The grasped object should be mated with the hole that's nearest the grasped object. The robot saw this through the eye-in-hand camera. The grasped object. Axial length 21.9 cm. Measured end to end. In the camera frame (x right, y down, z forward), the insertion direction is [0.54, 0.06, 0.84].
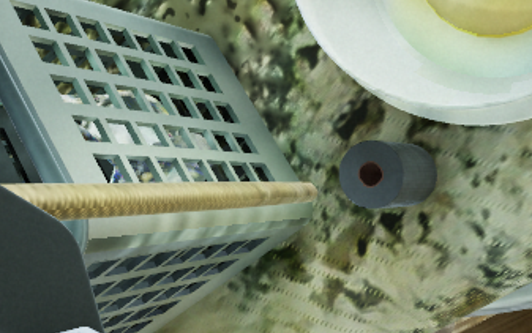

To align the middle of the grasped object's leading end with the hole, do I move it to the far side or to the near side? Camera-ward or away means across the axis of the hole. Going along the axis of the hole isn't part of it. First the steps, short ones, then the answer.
Leading end at [308, 192], hole at [370, 174]
Gap along the axis ≈ 30.2 mm
Pushed straight in, it lands at [348, 190]
Its miss has a component of 22.5 px to the far side
Scale that way ≈ 3.1 px/mm
Offset = 22.5 / 3.1 = 7.3 mm
So: near side
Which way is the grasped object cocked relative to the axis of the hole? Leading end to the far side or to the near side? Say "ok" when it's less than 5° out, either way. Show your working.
If it were straight, the grasped object would be seen about 24° from end-on
It's seen about 11° from end-on
Its rear end leans 24 - 11 = 13° to the near side, so its leading end points to the far side
So: far side
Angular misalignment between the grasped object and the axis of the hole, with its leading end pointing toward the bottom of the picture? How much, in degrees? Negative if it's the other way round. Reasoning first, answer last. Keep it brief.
Leading end at [308, 192]
50 mm back along its center line: [265, 194]
If it were straight, that would be at [221, 195]
The difference has a component of 0.9 px toward the top of the picture
At about 4.29 px/mm, that's 0.9 / 4.29 = 0.2 mm
Its rear end leans asin(0.2 / 50) = 0° that way
So: 0
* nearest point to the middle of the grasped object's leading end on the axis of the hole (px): [332, 174]
